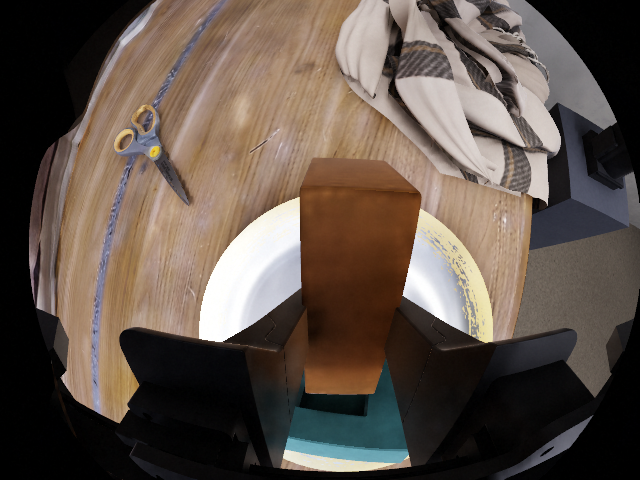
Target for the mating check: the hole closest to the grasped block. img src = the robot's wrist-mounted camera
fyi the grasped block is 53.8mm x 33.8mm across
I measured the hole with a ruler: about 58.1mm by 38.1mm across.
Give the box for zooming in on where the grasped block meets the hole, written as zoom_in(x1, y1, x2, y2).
zoom_in(70, 90, 450, 470)
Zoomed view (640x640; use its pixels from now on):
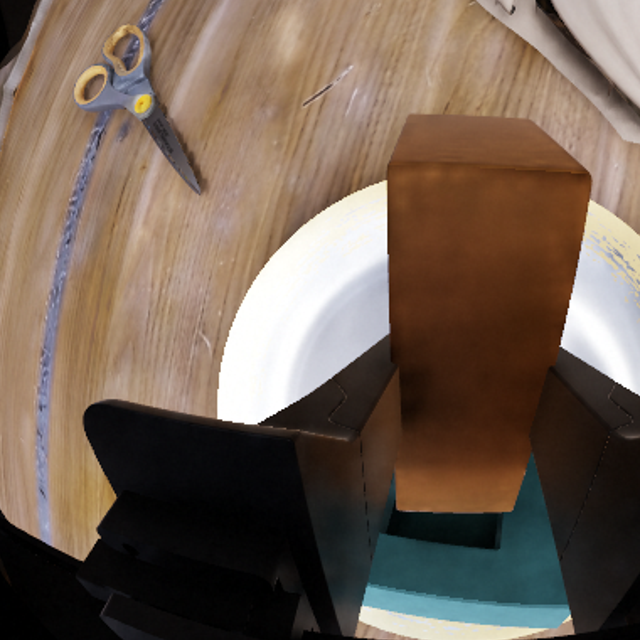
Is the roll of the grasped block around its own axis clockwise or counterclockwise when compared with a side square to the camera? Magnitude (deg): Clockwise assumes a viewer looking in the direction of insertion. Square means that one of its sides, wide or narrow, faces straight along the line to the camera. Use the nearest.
6° counterclockwise
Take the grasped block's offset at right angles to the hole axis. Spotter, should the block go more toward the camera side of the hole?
Yes
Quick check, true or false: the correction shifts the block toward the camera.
True
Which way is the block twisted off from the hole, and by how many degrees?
Counterclockwise, 8°
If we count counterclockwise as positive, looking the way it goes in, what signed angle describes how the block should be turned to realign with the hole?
-8°
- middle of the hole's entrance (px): [451, 471]
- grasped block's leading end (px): [453, 445]
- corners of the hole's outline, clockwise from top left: [413, 405], [509, 417], [500, 550], [377, 532]
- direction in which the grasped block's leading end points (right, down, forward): [-0.02, 0.89, 0.45]
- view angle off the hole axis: 35°
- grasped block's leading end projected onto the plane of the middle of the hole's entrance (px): [451, 467]
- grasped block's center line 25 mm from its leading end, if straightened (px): [459, 393]
